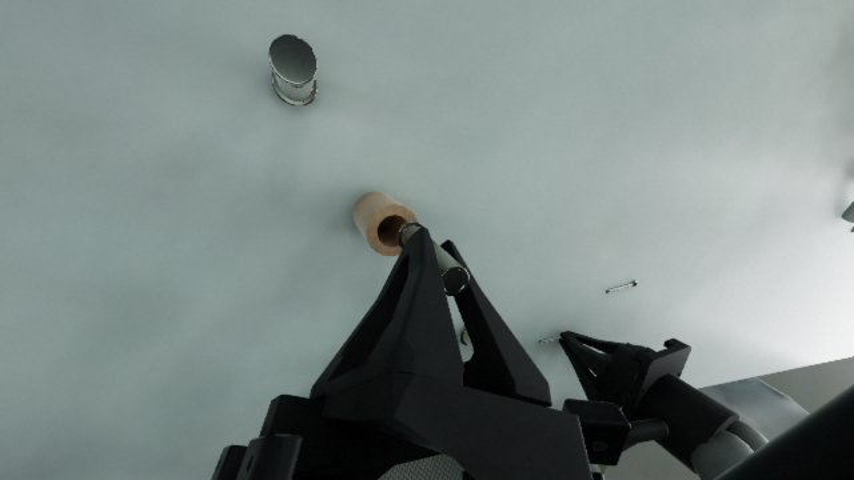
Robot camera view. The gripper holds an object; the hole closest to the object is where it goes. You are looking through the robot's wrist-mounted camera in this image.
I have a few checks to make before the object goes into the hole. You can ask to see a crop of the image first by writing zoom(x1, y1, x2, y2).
zoom(340, 190, 480, 330)
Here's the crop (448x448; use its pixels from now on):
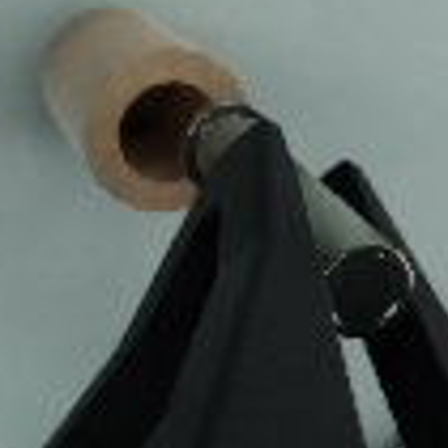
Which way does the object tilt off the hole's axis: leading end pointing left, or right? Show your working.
Leading end at [227, 146]
50 mm back along its center line: [328, 252]
If it were straight, that would be at [349, 253]
The difference has a component of 21.6 px left
At about 6.89 px/mm, that's 21.6 / 6.89 = 3.1 mm
Its rear end leans asin(3.1 / 50) = 4° that way, so its leading end points right
Final answer: Right
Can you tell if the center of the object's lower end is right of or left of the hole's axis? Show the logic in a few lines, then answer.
Leading end at [227, 146], hole at [170, 133]
Gap along the axis ≈ 12.8 mm
Pushed straight in, it lands at [205, 127]
Its miss has a component of 34.6 px right
Scale that way ≈ 5.08 px/mm
Offset = 34.6 / 5.08 = 6.8 mm
Final answer: Right
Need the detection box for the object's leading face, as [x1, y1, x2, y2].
[178, 98, 274, 193]
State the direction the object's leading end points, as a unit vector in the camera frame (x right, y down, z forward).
[-0.32, -0.30, 0.90]
